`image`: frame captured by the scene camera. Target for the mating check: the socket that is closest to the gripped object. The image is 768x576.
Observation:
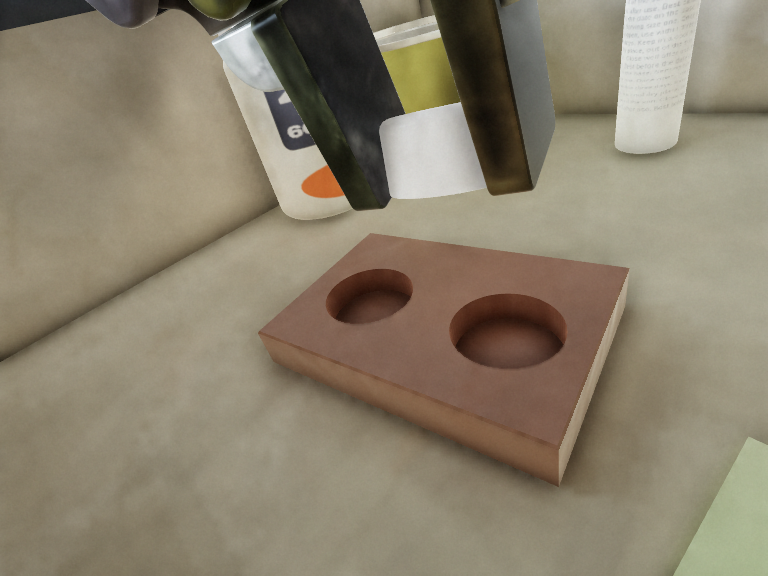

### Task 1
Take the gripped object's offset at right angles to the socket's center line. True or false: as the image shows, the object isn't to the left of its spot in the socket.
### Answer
False

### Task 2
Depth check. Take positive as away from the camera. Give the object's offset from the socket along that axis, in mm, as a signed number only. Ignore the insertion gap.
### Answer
+3

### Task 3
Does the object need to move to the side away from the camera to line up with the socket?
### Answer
No

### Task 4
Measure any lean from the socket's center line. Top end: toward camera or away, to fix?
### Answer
toward

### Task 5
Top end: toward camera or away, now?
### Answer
away

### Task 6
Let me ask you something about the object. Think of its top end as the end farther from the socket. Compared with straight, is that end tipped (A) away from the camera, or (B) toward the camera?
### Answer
A
